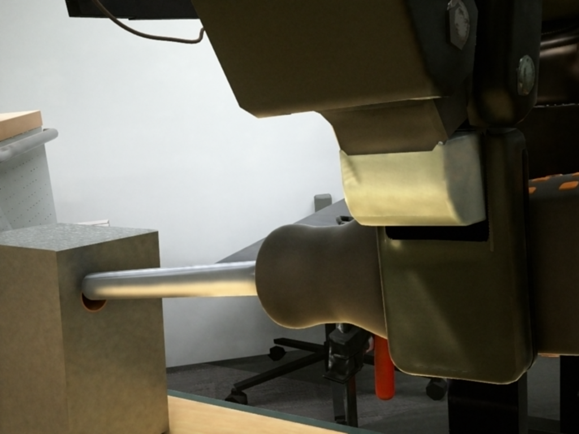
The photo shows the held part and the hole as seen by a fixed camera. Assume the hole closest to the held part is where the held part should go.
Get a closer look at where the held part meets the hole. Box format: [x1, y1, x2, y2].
[10, 210, 170, 370]
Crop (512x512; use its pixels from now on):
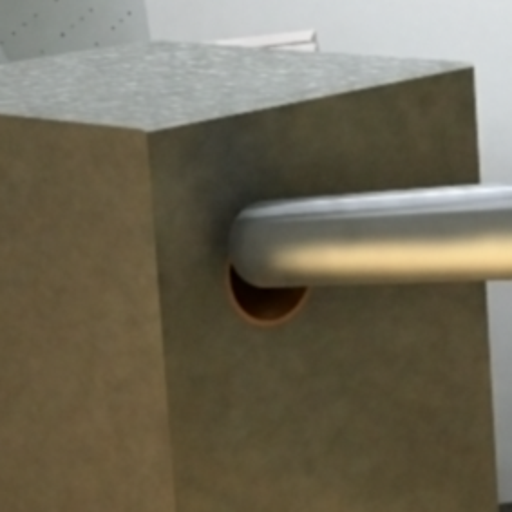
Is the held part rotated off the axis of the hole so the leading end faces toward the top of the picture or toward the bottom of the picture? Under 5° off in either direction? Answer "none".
Down
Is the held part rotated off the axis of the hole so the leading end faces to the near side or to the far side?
Far side
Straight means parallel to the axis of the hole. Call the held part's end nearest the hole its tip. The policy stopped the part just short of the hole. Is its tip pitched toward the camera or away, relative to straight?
Its tip is pitched away from the camera.
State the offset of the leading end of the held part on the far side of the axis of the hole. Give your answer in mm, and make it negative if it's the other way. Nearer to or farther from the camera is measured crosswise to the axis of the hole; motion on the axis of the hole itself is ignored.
-4
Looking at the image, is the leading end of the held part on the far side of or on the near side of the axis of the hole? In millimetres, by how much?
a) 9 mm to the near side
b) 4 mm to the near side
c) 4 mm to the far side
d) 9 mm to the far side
b
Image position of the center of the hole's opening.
(272, 267)
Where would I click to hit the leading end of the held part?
(263, 244)
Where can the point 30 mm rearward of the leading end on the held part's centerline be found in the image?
(463, 232)
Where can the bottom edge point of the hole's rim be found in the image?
(262, 320)
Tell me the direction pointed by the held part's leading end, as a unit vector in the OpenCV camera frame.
[-0.75, 0.10, 0.66]
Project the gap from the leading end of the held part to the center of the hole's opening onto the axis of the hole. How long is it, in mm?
2 mm
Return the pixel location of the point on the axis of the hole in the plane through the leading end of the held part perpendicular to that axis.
(290, 269)
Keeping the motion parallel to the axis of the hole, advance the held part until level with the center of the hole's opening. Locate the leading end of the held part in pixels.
(245, 241)
